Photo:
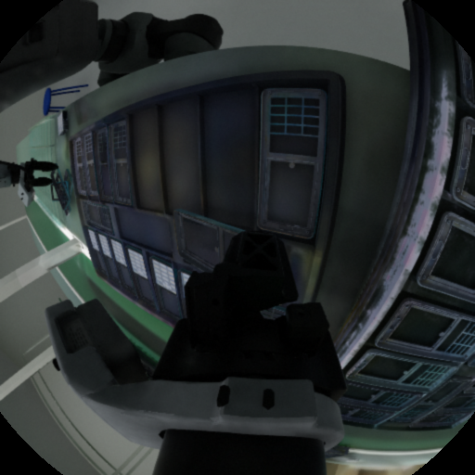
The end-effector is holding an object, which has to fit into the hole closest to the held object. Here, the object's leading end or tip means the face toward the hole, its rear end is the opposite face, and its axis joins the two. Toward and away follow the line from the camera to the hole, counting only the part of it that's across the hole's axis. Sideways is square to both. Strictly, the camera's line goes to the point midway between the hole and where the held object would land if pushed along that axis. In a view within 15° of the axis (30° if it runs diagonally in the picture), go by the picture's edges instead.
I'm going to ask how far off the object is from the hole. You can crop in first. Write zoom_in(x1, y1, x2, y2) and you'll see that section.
zoom_in(60, 60, 350, 350)
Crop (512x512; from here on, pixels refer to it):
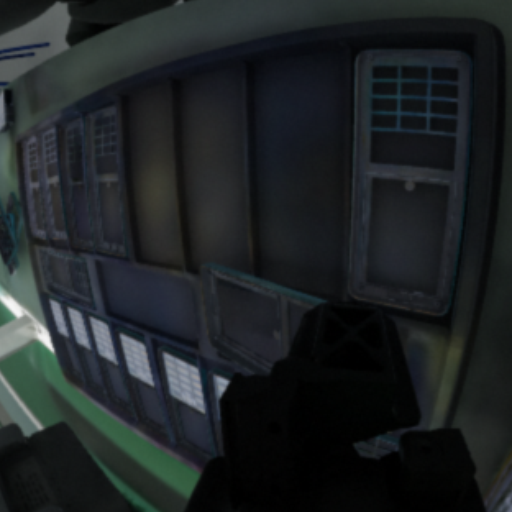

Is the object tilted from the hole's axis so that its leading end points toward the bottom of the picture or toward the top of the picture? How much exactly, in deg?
down, 13°

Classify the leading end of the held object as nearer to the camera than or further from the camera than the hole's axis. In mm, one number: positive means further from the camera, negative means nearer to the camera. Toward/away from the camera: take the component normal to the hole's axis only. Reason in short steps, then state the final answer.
Leading end at (281, 335), hole at (295, 345)
Gap along the axis ≈ 37.1 mm
Pushed straight in, it lands at (314, 308)
Its miss has a component of 38.9 px nearer to the camera
Scale that way ≈ 1.3 px/mm
Offset = 38.9 / 1.3 = 29.9 mm
Answer: -29.9

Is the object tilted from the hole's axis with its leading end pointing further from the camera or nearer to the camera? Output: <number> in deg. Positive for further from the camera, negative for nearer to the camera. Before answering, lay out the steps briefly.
If it were straight, the object would be seen about 42° from end-on
It's seen about 55° from end-on
Its rear end leans 55 - 42 = 13° further from the camera, so its leading end points nearer to the camera
Answer: -13

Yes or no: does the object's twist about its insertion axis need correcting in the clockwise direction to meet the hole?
Yes

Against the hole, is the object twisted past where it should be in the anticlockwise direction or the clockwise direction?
anticlockwise

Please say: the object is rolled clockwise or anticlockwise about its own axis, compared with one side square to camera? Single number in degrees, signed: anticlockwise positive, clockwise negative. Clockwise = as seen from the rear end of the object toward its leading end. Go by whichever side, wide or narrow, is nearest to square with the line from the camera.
-34
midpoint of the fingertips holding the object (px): (344, 371)
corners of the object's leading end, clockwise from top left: (209, 260), (398, 324), (384, 437), (219, 341)
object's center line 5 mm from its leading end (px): (274, 339)
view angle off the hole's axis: 41°
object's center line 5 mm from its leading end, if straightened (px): (276, 340)
